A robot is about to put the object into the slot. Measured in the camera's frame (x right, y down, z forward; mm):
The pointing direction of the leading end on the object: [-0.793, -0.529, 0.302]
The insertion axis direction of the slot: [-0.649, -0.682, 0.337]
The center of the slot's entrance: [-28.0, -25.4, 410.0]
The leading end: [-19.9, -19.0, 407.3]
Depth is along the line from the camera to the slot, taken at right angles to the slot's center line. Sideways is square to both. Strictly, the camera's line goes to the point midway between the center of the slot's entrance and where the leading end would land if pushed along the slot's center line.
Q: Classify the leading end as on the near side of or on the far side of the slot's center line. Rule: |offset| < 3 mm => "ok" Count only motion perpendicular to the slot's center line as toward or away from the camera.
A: ok
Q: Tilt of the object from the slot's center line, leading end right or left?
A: left
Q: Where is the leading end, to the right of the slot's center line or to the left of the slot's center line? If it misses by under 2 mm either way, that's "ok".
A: ok
